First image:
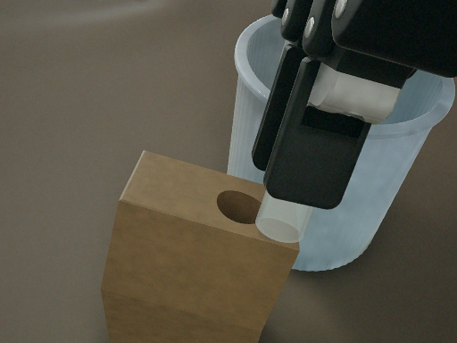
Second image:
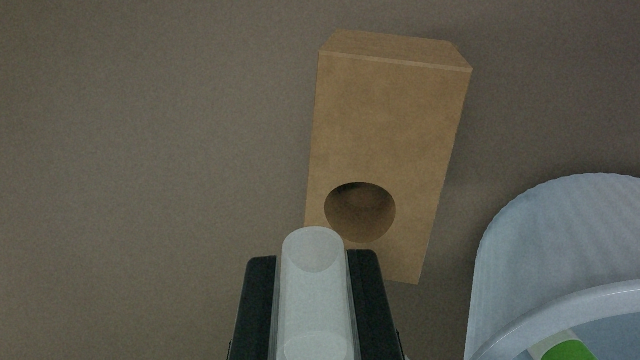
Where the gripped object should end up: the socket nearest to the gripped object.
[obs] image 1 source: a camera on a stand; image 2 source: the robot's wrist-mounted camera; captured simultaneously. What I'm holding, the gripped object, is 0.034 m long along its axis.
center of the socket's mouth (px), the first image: [241, 206]
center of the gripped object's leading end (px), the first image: [279, 229]
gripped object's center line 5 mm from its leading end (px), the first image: [283, 215]
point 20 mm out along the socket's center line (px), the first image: [260, 155]
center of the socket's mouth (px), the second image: [359, 212]
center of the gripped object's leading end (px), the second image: [313, 250]
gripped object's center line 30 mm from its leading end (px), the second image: [315, 343]
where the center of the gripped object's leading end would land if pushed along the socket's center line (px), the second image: [314, 245]
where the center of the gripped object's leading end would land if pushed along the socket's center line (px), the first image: [276, 235]
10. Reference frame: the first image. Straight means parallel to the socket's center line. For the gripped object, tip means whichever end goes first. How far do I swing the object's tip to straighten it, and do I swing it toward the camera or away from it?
9°, away from the camera
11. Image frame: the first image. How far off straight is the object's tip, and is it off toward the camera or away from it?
9°, toward the camera
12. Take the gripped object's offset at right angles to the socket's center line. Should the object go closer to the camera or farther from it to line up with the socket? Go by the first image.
Farther
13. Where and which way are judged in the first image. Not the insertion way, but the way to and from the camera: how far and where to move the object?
7.7 mm farther from the camera
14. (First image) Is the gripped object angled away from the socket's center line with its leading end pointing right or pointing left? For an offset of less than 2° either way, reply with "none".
right
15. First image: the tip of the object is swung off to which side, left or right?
right
